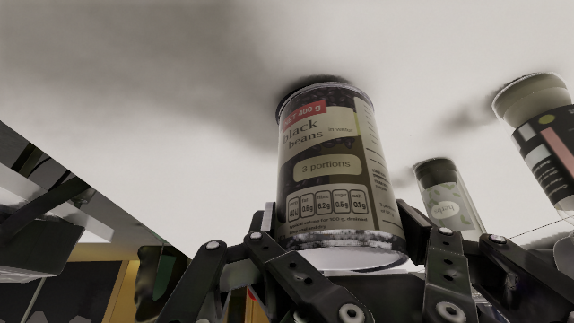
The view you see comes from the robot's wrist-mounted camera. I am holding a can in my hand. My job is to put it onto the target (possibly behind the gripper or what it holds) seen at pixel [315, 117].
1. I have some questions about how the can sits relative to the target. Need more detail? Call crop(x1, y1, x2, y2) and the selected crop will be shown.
crop(110, 10, 410, 310)
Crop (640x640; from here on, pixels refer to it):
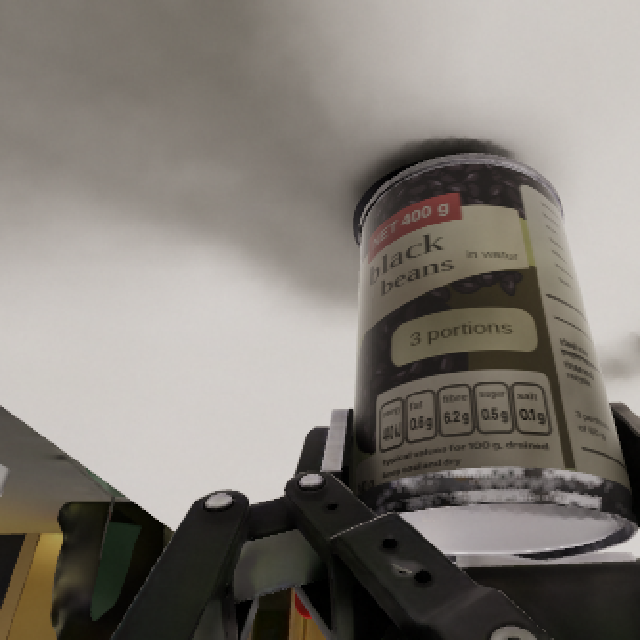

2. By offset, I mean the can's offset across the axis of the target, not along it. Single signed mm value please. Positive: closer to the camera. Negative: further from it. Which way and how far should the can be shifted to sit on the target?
-5.3

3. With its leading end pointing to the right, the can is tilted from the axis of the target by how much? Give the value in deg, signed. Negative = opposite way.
1.0

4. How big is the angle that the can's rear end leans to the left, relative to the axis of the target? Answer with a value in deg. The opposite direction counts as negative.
1.0

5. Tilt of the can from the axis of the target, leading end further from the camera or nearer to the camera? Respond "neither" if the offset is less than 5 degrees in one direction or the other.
neither
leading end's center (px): [458, 234]
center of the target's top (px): [438, 228]
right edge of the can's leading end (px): [562, 222]
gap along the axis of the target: 9.3 mm
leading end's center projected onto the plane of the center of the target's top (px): [456, 216]
